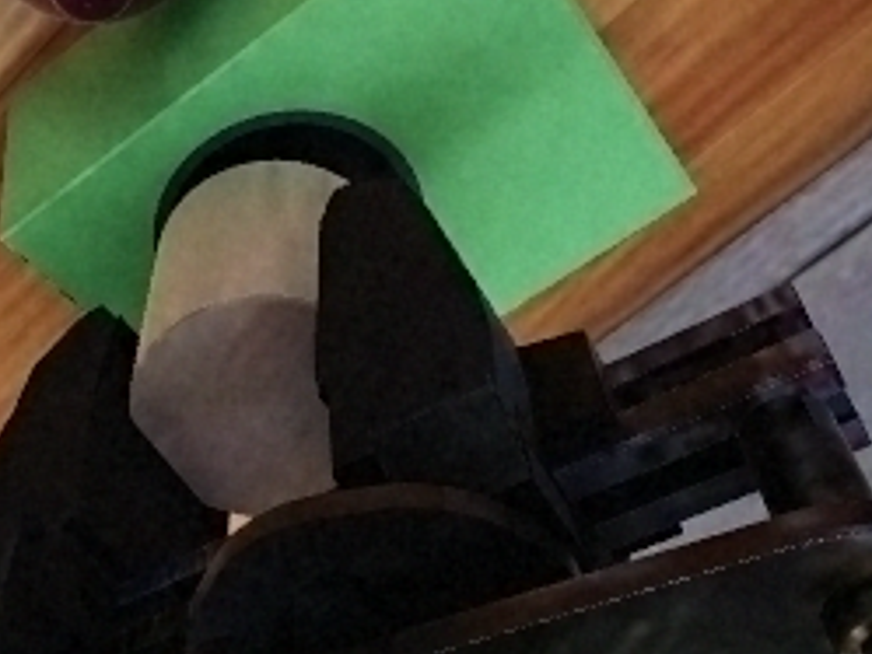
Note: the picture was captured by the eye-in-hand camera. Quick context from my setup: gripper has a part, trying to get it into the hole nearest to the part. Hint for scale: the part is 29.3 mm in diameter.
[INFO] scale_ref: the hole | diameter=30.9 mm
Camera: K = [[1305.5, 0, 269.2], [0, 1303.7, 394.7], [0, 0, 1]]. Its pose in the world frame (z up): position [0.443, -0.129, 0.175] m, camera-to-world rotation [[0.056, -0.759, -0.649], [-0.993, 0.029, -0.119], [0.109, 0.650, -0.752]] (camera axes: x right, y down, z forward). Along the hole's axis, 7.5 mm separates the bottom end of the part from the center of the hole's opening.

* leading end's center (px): (277, 267)
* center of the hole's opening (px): (290, 232)
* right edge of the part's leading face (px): (396, 249)
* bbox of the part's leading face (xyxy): [157, 158, 397, 364]
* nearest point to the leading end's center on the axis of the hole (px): (297, 266)
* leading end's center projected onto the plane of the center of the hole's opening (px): (270, 233)
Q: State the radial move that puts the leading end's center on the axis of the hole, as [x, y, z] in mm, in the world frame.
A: [0.0, -2.5, 0.0]
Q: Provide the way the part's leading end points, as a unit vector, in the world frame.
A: [-0.07, -0.14, -0.99]
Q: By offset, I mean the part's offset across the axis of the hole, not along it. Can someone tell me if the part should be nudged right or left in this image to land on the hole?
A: It should be nudged right.
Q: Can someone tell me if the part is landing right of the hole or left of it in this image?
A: It's landing left of it.
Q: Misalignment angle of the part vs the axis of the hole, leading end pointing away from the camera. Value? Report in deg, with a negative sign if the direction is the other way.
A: 5.9
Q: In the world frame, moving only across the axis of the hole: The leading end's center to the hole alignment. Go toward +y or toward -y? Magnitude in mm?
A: 2.5 mm -y
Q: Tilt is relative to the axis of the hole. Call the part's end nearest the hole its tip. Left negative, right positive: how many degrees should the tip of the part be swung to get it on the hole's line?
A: -7.2°
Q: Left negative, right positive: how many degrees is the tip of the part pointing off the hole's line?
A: 7.2°
